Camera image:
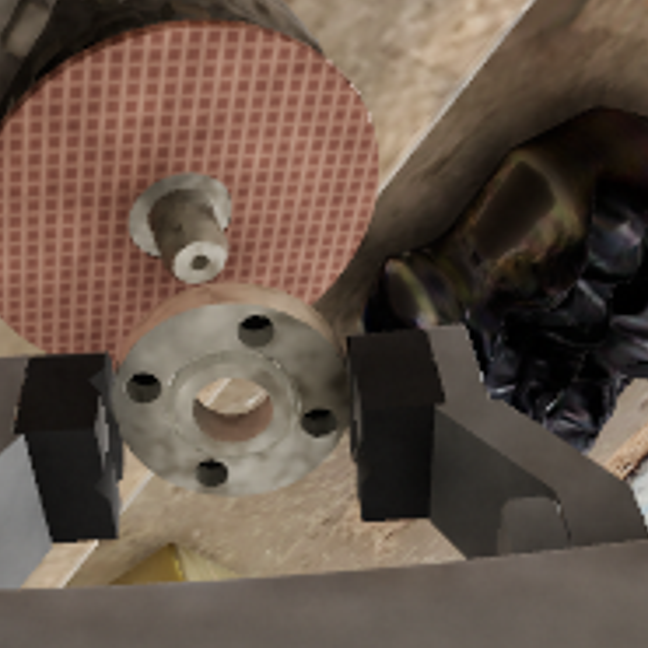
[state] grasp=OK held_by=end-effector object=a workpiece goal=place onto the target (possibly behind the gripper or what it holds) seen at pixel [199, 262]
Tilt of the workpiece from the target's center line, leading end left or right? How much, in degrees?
Right, 11.7 degrees

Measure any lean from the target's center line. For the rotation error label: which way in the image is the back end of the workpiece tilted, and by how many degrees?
Left, 11.7°

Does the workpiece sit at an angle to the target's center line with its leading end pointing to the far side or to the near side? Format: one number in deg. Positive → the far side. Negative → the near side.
15.2

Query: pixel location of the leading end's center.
(232,383)

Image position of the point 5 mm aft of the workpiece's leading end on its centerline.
(232,406)

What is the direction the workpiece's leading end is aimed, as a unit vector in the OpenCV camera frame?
[-0.04, -0.51, 0.86]

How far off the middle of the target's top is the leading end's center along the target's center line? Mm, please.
21.7 mm

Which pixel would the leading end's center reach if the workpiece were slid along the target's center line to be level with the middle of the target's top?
(189,276)

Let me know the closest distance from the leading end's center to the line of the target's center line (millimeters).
2.7 mm
